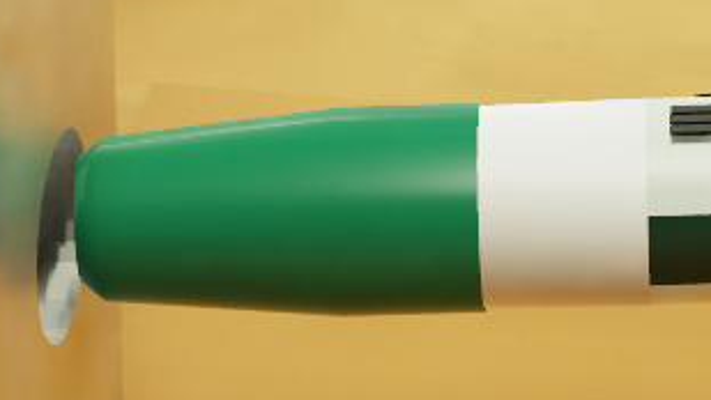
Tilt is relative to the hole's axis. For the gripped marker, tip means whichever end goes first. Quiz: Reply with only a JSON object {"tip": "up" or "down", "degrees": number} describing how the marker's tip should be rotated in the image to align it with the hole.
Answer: {"tip": "up", "degrees": 6}
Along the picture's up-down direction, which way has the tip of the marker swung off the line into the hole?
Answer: Downward
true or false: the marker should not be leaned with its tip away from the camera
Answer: false
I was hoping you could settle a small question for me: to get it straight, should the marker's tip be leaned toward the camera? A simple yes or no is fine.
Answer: No
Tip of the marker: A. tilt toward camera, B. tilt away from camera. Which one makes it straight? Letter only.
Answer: B
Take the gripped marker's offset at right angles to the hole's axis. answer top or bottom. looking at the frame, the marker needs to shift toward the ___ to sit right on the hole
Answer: bottom
